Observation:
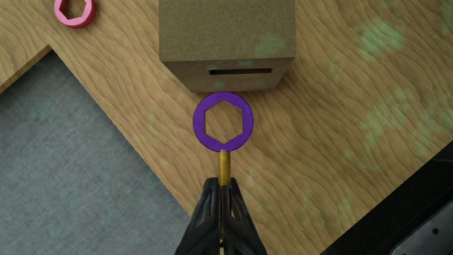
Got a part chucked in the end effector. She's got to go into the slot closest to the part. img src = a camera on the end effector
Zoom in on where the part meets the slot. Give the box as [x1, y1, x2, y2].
[140, 20, 310, 190]
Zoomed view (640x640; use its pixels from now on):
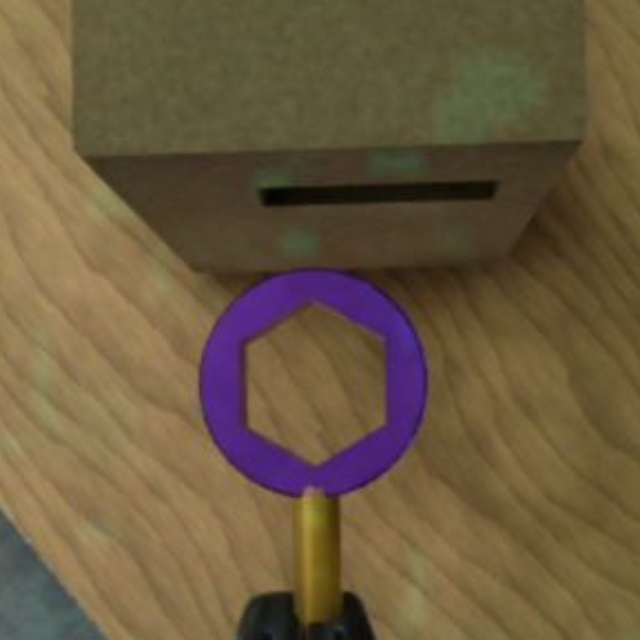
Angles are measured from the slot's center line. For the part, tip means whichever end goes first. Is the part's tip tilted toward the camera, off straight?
Yes.
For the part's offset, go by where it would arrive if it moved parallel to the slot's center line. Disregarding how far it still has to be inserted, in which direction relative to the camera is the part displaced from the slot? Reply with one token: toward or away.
toward
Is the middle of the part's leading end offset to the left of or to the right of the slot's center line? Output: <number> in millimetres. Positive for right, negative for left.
-7
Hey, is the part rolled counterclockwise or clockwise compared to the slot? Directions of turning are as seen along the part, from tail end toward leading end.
Counterclockwise
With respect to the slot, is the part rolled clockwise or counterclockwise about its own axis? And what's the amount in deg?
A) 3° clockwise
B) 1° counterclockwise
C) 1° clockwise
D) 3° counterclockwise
D
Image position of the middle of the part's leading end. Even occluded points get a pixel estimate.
(312, 271)
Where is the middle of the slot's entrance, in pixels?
(377, 194)
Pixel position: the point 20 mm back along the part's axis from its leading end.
(315, 476)
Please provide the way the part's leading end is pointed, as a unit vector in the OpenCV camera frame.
[-0.01, -1.00, 0.02]
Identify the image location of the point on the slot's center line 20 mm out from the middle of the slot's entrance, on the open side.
(381, 387)
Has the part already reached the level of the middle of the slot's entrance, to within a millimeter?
No
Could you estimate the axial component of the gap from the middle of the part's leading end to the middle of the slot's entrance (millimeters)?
9 mm
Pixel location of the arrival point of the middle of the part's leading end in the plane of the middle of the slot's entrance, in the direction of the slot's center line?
(310, 181)
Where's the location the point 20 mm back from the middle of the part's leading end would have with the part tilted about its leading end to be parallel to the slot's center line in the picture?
(316, 477)
